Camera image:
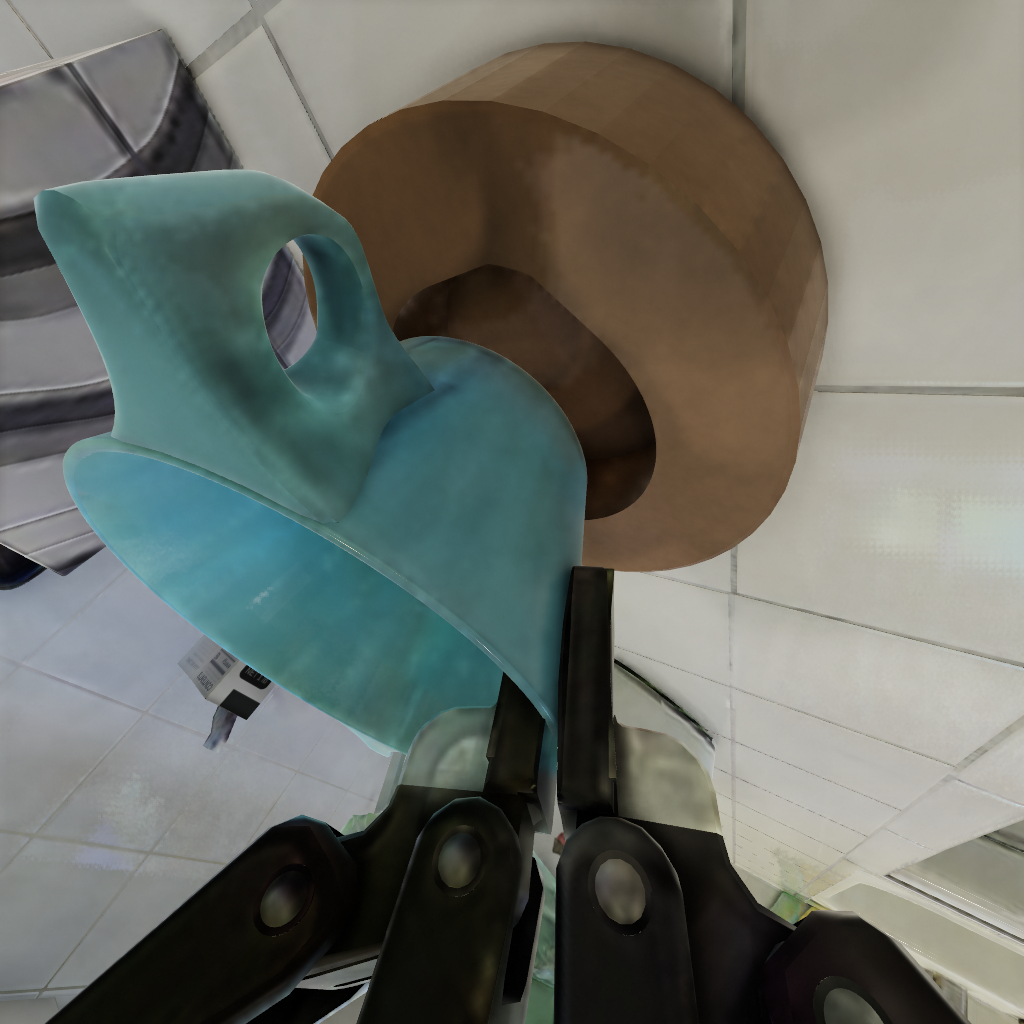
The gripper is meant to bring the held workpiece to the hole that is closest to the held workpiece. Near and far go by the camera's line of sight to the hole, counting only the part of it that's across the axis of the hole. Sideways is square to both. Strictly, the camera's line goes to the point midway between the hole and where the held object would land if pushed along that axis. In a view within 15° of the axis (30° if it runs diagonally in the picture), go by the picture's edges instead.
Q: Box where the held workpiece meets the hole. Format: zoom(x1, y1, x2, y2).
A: zoom(170, 170, 770, 770)
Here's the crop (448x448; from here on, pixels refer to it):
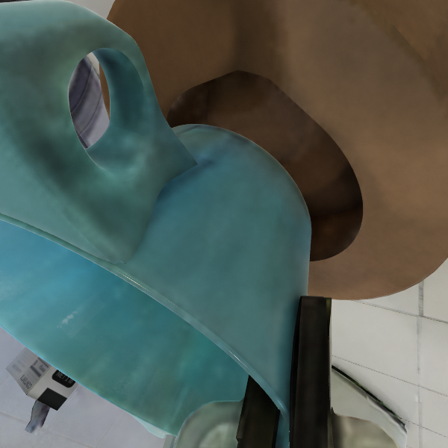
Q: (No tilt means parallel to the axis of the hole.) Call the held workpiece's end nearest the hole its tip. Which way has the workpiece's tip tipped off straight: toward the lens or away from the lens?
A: Away from the lens, by 11°.
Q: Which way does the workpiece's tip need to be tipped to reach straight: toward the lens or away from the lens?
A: Toward the lens, by 11°.
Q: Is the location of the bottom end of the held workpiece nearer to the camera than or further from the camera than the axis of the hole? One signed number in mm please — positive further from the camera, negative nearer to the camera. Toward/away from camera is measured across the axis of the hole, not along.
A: 5
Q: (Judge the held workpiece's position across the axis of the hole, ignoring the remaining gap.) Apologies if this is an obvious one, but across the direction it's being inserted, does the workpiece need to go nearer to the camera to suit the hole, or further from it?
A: nearer
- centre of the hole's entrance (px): (254, 190)
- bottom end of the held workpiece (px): (225, 210)
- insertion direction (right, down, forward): [0.47, -0.74, 0.47]
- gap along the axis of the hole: 12 mm
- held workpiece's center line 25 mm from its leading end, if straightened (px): (187, 260)
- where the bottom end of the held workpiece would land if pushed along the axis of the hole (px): (241, 189)
